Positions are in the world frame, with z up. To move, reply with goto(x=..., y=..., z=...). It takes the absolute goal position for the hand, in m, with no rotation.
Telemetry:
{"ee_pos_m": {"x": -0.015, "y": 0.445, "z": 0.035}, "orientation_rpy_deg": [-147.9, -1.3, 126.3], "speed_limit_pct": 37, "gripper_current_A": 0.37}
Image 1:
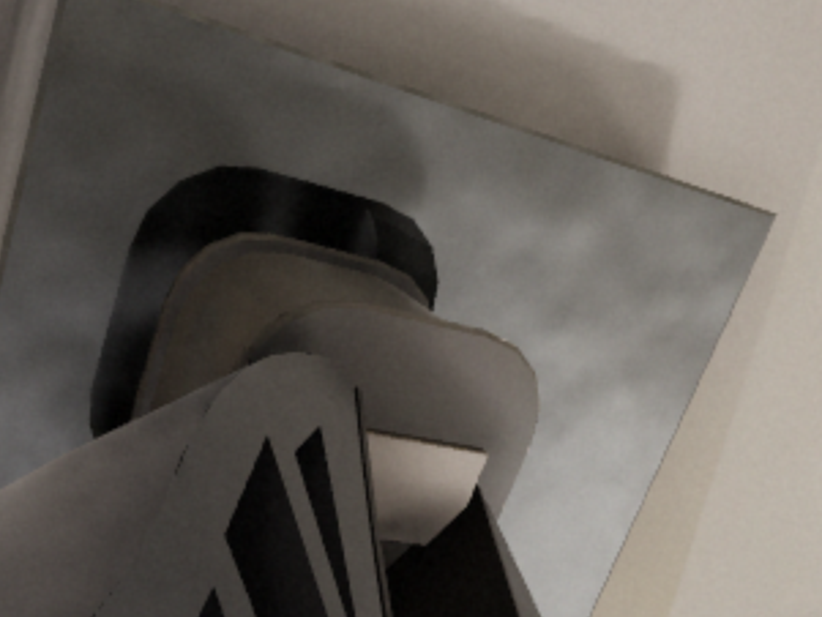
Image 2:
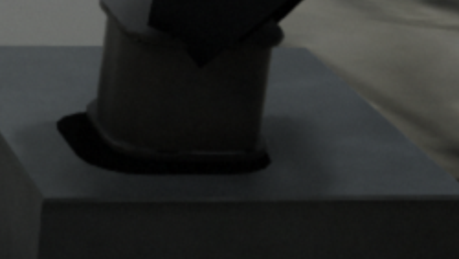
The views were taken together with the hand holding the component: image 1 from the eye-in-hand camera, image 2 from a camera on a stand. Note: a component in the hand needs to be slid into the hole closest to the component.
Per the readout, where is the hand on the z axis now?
0.035 m
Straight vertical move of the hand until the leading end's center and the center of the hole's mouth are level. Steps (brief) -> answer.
Now at {"x": -0.015, "y": 0.445, "z": 0.035}
Move by {"x": 0.000, "y": 0.000, "z": -0.001}
x: -0.015 + 0.000 = -0.015
y: 0.445 + 0.000 = 0.445
z: 0.035 - 0.001 = 0.034
Answer: goto(x=-0.015, y=0.445, z=0.034)
